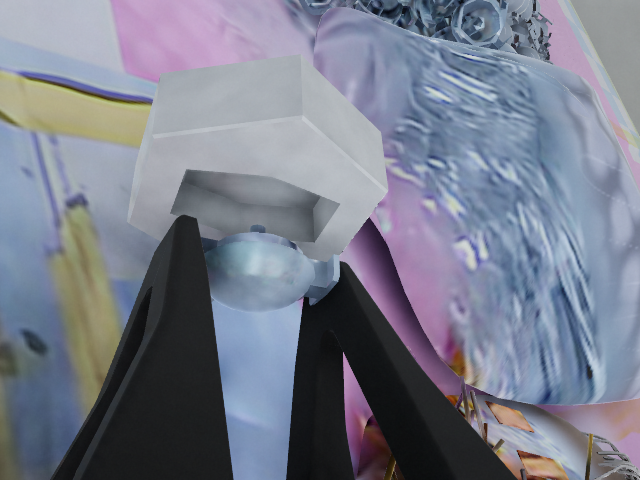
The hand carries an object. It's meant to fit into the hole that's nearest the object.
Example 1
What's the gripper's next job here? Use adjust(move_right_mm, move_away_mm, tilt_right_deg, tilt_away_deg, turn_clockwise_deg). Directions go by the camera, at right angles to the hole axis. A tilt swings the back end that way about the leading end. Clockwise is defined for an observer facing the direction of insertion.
adjust(-0.6, -1.6, 1, -3, 0)
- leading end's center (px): (257, 229)
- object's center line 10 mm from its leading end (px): (255, 268)
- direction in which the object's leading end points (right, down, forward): [-0.01, -0.84, 0.54]
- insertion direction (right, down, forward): [-0.04, -0.81, 0.58]
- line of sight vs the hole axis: 52°
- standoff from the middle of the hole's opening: 4.4 mm
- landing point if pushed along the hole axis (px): (257, 213)
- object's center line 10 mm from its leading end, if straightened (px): (256, 267)
